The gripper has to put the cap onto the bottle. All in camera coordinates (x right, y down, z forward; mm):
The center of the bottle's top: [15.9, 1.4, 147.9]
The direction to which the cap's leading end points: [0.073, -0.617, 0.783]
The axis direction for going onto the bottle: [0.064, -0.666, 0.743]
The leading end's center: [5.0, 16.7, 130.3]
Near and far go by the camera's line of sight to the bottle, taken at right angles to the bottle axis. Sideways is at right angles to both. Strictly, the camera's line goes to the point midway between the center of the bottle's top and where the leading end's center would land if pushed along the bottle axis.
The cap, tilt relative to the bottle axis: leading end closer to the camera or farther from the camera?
farther

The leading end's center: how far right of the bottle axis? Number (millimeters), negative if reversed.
-9.3

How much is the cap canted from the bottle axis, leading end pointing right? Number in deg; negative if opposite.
0

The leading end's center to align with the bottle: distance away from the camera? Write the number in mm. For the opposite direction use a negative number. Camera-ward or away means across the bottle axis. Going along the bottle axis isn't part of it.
0.8
